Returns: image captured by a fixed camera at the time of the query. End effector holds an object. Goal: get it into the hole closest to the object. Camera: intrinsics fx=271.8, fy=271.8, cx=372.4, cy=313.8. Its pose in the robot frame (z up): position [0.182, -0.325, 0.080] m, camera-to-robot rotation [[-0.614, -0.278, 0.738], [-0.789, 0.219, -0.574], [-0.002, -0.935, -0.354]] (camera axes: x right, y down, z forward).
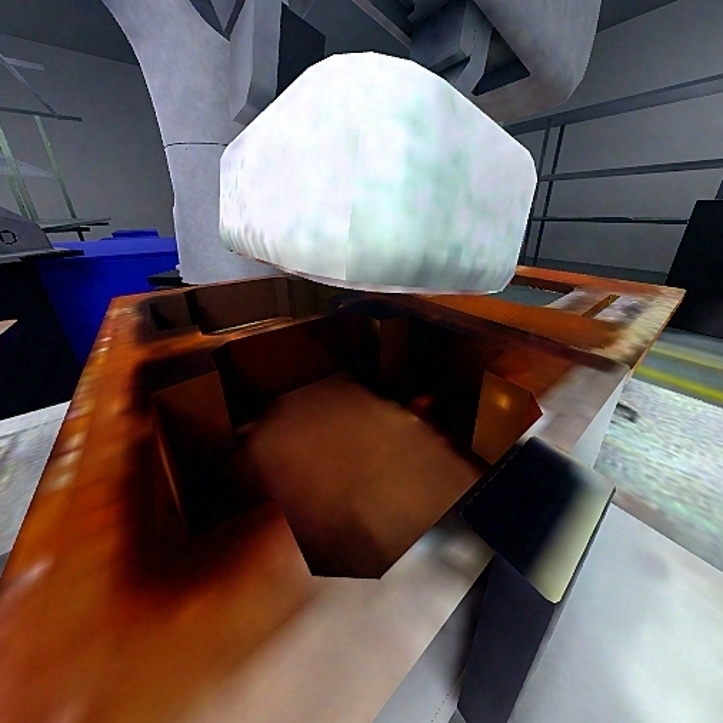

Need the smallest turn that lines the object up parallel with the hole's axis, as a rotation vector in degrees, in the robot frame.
[-11, -2, 0]

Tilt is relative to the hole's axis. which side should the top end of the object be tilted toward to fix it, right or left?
left

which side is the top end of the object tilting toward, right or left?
right

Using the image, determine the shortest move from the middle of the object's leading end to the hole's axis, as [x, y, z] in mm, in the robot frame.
[-8.2, 5.1, 0.0]

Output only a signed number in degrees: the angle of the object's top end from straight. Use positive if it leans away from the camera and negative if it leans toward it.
8

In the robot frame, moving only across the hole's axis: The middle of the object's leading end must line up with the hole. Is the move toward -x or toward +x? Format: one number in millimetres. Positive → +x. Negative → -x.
-8.2

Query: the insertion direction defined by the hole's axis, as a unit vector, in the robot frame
[0.00, 0.00, -1.00]

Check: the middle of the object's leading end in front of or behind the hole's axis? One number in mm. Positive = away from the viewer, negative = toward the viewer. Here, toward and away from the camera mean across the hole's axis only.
9.7

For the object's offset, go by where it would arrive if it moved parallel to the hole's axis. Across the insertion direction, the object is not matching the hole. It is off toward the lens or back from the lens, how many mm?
Back from the lens, 9.7 mm.

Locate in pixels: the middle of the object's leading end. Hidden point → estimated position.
(345, 271)

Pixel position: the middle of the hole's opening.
(349, 369)

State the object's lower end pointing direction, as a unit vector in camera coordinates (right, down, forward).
[-0.13, 0.97, 0.21]

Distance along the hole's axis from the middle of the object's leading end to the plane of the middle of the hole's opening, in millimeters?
26.9 mm

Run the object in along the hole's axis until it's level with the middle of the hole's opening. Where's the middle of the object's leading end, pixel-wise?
(348, 353)

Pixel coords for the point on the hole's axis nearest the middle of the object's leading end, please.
(346, 278)
